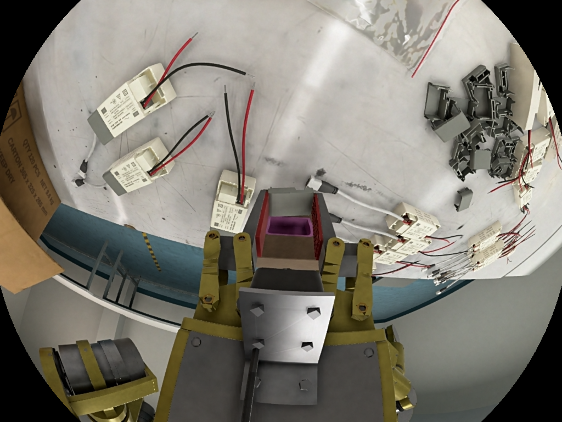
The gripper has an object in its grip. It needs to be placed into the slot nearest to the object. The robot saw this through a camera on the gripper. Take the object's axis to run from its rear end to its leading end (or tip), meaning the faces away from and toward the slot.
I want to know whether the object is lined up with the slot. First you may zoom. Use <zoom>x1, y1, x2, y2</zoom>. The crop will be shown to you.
<zoom>220, 160, 320, 260</zoom>
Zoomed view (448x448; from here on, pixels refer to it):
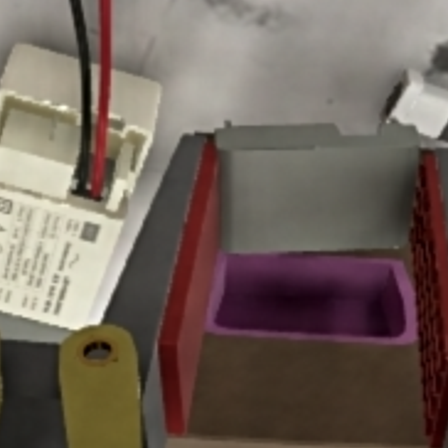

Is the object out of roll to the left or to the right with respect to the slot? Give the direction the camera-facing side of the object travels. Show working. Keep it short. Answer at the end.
Across its leading end, its midline runs from [216, 230] to [403, 223]
Matched to the slot, that would run from [216, 224] to [405, 228]
So it's rolled about 5° to the right
Final answer: right

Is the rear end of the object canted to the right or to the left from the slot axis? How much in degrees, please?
5 degrees left

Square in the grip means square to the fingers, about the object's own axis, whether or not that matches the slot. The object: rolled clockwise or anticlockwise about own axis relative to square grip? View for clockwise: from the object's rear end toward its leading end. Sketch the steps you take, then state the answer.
Across its leading end, its midline runs from [216, 230] to [403, 223]
Square in the fingers, that would run from [217, 222] to [405, 231]
So it's rolled about 8° anticlockwise
Final answer: anticlockwise

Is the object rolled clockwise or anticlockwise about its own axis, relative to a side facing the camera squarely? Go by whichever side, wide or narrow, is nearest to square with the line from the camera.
anticlockwise

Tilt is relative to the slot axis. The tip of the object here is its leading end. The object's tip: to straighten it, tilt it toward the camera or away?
Away, by 11°.

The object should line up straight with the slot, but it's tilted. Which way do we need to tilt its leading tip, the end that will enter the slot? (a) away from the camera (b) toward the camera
a
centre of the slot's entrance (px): [309, 295]
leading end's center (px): [311, 226]
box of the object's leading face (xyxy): [216, 201, 408, 254]
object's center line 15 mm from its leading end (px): [314, 166]
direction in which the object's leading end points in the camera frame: [-0.02, 0.81, 0.59]
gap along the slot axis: 23.1 mm
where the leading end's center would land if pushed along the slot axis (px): [300, 293]
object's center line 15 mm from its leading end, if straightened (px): [319, 176]
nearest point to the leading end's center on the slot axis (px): [320, 228]
